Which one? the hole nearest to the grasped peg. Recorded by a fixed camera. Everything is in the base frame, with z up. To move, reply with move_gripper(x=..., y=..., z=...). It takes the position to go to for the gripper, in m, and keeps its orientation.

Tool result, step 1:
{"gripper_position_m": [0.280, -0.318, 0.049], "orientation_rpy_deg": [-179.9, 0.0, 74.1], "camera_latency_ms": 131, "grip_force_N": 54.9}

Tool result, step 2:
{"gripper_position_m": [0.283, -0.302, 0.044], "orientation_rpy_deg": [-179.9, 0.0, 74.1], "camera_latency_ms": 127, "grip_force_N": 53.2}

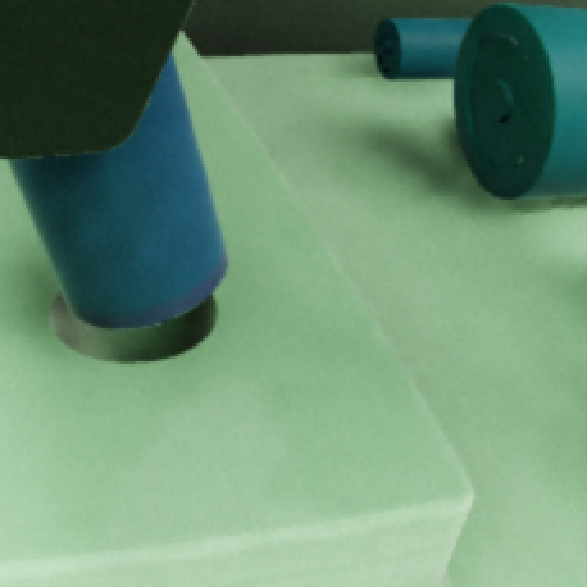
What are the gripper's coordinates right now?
[0.283, -0.302, 0.044]
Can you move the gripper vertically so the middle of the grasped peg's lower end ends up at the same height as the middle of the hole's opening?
move_gripper(x=0.283, y=-0.302, z=0.039)
